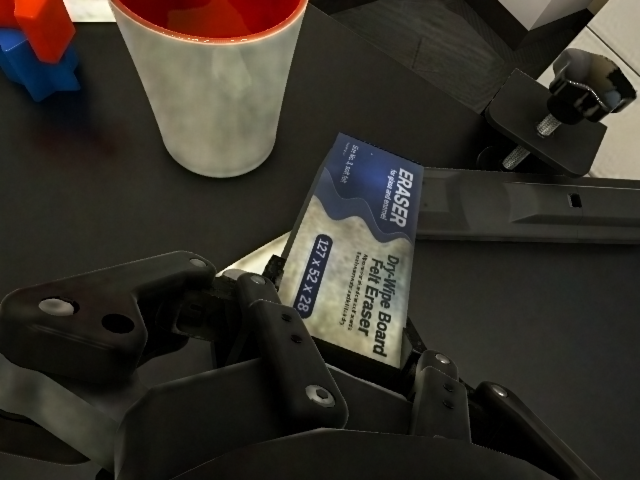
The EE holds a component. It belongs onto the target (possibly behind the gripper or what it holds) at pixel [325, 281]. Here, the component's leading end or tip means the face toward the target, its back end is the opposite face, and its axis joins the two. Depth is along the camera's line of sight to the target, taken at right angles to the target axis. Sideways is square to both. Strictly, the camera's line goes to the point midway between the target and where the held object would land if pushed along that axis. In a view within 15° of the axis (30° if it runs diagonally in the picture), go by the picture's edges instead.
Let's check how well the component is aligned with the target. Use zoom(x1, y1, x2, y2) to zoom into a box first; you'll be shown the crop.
zoom(190, 40, 580, 430)
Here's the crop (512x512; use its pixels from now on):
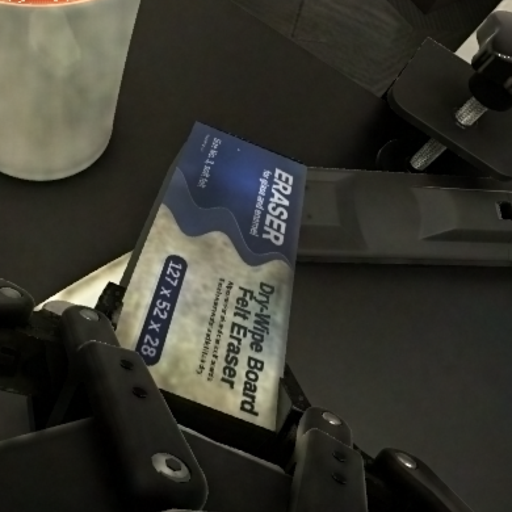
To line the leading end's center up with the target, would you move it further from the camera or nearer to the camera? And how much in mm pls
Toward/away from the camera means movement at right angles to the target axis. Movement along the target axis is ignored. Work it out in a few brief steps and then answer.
Leading end at (194,288), target at (178,317)
Gap along the axis ≈ 33.1 mm
Pushed straight on, it lands at (178,316)
Its miss has a component of 0.9 px further from the camera
Scale that way ≈ 2.12 px/mm
Offset = 0.9 / 2.12 = 0.4 mm
Answer: Nearer, 0.4 mm
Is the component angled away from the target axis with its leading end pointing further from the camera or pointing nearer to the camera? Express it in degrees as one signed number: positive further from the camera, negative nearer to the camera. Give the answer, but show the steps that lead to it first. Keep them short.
Leading end at (194,288)
20 mm back along its center line: (212,255)
If it were straight, that would be at (206,266)
The difference has a component of 13.9 px further from the camera
At about 2.5 px/mm, that's 13.9 / 2.5 = 5.6 mm
Its back end leans asin(5.6 / 20) = 16° that way, so its leading end points nearer to the camera
Answer: -16
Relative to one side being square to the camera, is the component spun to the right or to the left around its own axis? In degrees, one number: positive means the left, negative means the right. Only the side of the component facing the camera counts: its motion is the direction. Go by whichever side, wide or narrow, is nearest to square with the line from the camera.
-9
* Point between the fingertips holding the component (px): (185,342)
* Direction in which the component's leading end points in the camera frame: [-0.29, 0.62, 0.73]
